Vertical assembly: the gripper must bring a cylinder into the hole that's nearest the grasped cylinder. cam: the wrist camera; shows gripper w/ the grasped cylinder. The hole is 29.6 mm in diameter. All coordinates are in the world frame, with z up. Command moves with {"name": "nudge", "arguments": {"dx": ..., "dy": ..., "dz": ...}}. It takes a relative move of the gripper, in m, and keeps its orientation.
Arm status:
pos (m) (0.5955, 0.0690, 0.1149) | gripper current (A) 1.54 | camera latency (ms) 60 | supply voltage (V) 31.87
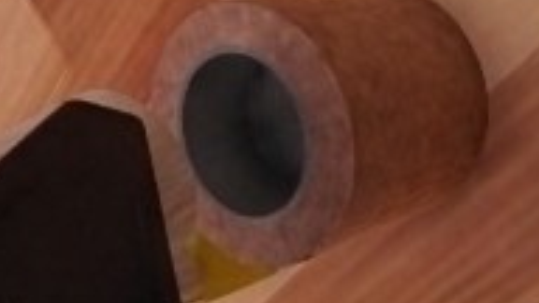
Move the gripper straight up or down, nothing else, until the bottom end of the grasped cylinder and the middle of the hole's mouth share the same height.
{"name": "nudge", "arguments": {"dx": 0.0000, "dy": 0.0000, "dz": -0.0296}}
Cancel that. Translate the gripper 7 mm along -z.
{"name": "nudge", "arguments": {"dx": 0.0000, "dy": 0.0000, "dz": -0.0070}}
